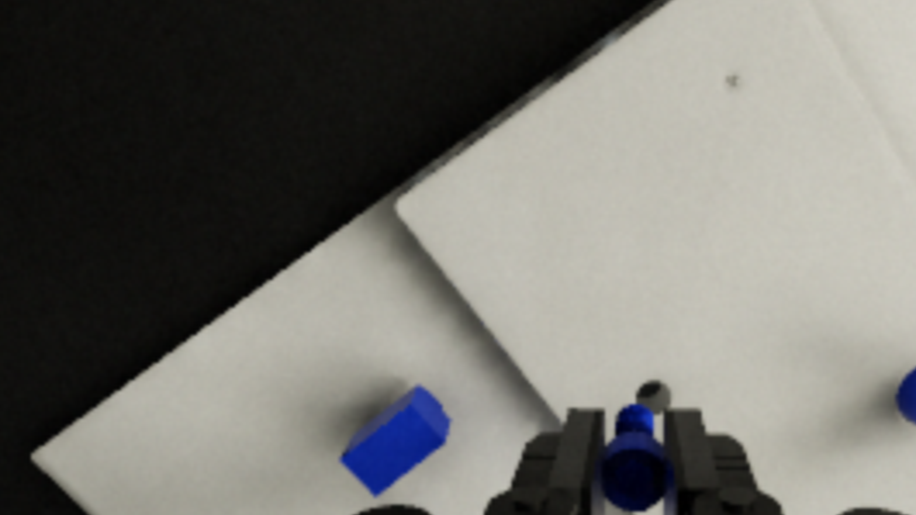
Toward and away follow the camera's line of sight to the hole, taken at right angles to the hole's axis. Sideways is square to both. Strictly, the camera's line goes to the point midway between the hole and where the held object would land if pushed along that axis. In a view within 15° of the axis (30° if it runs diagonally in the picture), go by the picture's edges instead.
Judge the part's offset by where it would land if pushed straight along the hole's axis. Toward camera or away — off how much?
8.0 mm toward the camera.
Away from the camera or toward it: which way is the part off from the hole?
toward
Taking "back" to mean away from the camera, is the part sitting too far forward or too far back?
too far forward
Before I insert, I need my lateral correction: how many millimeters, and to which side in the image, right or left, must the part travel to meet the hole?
6.2 mm, right
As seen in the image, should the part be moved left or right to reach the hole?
Right
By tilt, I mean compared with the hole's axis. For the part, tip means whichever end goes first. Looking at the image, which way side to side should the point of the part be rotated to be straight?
Left
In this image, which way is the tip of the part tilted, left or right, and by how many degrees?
Right, 8 degrees
